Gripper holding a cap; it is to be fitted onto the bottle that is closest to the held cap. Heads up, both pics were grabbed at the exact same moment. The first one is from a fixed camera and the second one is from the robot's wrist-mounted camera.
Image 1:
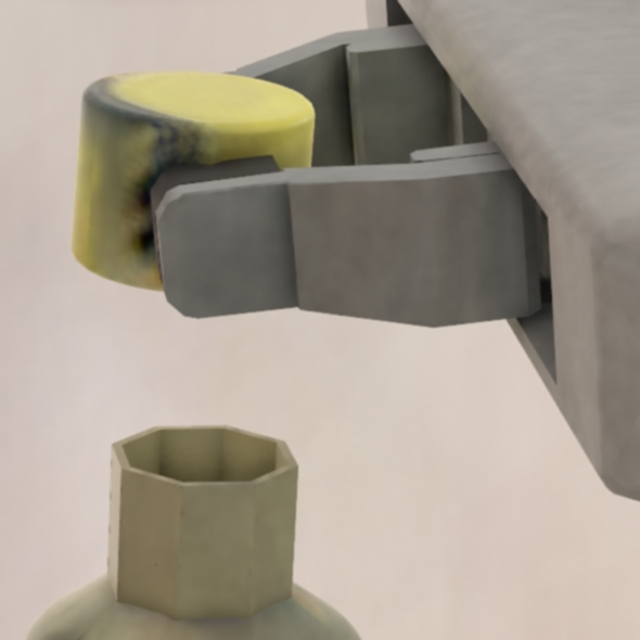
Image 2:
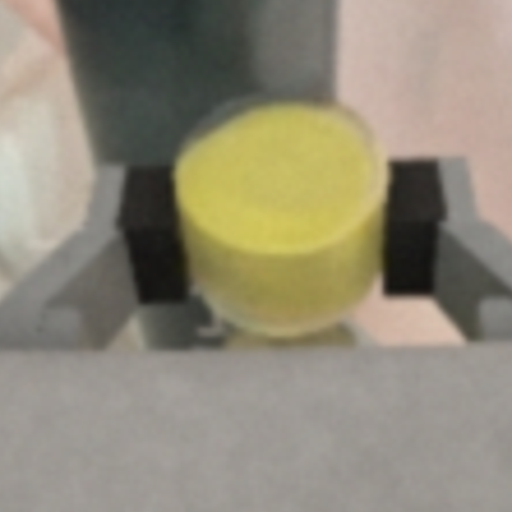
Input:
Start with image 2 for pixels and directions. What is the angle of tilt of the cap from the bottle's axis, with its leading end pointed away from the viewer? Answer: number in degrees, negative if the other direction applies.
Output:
1.9

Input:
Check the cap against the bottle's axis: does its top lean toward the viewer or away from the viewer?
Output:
toward

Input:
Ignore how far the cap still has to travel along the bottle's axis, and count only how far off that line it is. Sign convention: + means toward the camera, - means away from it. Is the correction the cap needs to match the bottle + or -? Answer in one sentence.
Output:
The correction is +.

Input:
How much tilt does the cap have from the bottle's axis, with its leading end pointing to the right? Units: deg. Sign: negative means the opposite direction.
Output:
0.7
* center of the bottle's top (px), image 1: (204, 454)
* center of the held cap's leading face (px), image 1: (186, 262)
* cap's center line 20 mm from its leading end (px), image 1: (196, 129)
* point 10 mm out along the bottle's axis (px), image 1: (206, 390)
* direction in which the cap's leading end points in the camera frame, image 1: [-0.07, 0.94, 0.33]
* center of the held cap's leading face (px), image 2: (285, 254)
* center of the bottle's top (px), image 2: (291, 359)
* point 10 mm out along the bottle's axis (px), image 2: (290, 332)
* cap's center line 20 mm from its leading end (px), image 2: (281, 183)
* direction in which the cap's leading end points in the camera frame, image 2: [-0.01, 0.61, 0.79]
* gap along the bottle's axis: 29.7 mm
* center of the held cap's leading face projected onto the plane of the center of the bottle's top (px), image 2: (289, 342)
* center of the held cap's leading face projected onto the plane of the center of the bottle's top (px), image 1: (179, 455)

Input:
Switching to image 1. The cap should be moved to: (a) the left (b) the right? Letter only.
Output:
b

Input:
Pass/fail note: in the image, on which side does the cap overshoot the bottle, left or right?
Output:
Left
